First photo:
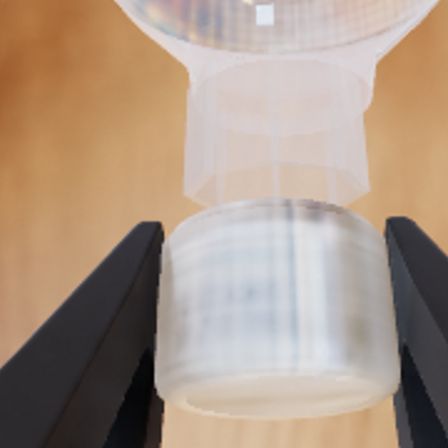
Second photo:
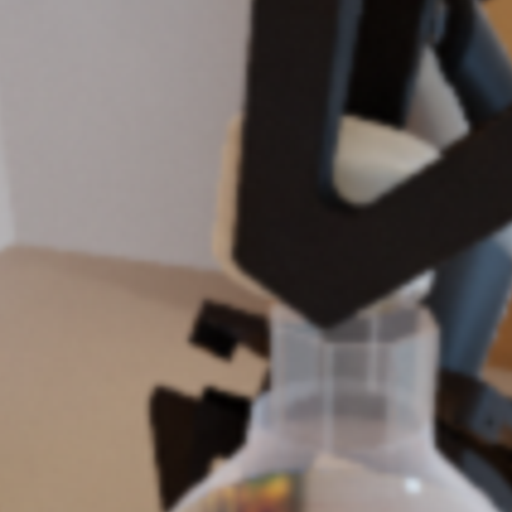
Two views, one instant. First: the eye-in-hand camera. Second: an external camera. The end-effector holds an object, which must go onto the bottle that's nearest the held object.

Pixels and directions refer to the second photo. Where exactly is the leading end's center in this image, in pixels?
[321, 278]
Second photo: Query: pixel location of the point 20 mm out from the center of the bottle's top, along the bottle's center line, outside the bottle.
[357, 169]
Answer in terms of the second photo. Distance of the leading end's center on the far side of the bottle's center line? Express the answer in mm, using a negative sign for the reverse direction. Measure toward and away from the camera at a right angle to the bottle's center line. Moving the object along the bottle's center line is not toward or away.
1.8
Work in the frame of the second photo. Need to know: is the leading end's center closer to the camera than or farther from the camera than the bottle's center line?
farther
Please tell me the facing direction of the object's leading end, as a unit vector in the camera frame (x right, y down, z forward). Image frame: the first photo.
[-0.01, -0.80, 0.60]
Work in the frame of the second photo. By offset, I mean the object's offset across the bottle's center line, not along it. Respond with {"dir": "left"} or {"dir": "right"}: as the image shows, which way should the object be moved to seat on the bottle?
{"dir": "right"}
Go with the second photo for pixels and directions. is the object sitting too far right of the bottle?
no
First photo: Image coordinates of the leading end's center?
[273, 239]
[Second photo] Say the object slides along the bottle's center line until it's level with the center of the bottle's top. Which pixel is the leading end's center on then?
[321, 312]
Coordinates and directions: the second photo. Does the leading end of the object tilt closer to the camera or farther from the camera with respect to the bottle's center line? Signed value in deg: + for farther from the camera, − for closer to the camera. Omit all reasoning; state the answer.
3
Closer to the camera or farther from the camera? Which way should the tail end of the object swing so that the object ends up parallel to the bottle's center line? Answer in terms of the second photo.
farther
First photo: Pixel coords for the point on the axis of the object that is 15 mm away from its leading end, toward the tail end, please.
[276, 359]
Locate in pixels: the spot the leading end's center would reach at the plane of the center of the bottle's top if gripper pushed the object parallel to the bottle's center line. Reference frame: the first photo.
[272, 204]
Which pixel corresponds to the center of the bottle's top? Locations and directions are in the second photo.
[353, 317]
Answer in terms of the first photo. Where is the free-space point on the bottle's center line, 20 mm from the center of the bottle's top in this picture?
[279, 360]
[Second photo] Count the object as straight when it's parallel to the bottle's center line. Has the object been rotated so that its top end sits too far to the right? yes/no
yes
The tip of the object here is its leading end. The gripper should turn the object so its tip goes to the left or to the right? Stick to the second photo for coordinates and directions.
So the tip goes to the right.
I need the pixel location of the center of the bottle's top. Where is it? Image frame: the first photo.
[275, 193]
